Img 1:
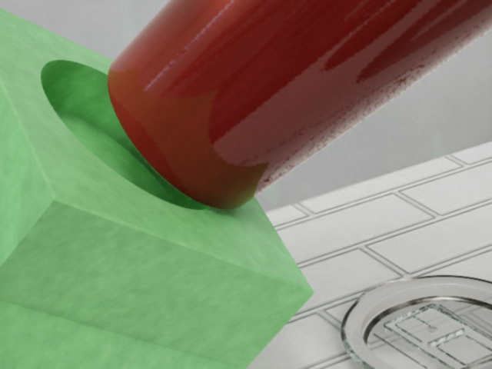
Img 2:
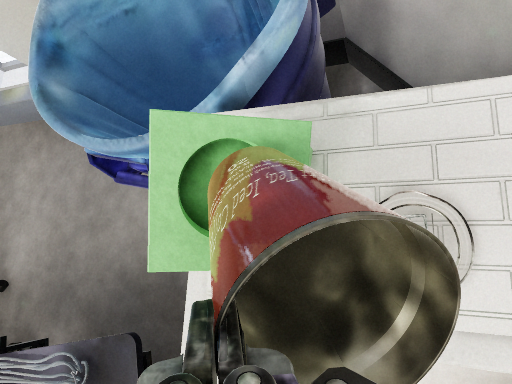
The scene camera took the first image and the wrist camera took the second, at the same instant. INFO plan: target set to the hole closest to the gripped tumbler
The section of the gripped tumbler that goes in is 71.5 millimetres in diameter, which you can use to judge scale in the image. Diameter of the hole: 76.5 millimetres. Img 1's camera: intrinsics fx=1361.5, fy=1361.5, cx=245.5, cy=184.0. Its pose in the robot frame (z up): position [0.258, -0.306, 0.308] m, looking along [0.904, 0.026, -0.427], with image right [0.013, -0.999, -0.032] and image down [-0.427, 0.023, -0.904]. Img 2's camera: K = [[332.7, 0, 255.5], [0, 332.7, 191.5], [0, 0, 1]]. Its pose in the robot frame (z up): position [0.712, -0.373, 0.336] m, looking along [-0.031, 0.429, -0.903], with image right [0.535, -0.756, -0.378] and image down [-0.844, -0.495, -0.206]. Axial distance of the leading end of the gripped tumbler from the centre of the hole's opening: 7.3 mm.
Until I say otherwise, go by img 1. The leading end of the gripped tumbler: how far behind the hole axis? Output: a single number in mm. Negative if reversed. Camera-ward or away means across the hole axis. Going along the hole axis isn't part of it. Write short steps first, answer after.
Leading end at [178, 132], hole at [132, 133]
Gap along the axis ≈ 7.3 mm
Pushed straight in, it lands at [166, 147]
Its miss has a component of 10.4 px away from the viewer
Scale that way ≈ 0.97 px/mm
Offset = 10.4 / 0.97 = 10.7 mm
=> 10.7
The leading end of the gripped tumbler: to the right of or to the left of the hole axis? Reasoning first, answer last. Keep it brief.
Leading end at [178, 132], hole at [132, 133]
Gap along the axis ≈ 7.3 mm
Pushed straight in, it lands at [166, 147]
Its miss has a component of 35.6 px to the right
Scale that way ≈ 2.84 px/mm
Offset = 35.6 / 2.84 = 12.5 mm
=> Right
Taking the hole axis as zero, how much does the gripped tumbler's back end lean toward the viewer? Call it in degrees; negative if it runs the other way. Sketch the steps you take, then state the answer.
If it were straight, the gripped tumbler would be seen about 71° from end-on
It's seen about 64° from end-on
Its back end leans 71 - 64 = 7° toward the viewer, so its leading end points away from the viewer
=> 7
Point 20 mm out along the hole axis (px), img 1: [166, 90]
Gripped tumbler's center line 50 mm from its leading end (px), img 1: [277, 45]
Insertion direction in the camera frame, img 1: [-0.62, 0.72, 0.32]
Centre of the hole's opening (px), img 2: [231, 190]
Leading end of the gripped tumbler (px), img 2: [255, 192]
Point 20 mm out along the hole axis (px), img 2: [235, 194]
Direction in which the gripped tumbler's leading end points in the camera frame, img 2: [-0.21, -0.33, 0.92]
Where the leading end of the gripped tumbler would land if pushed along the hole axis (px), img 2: [253, 191]
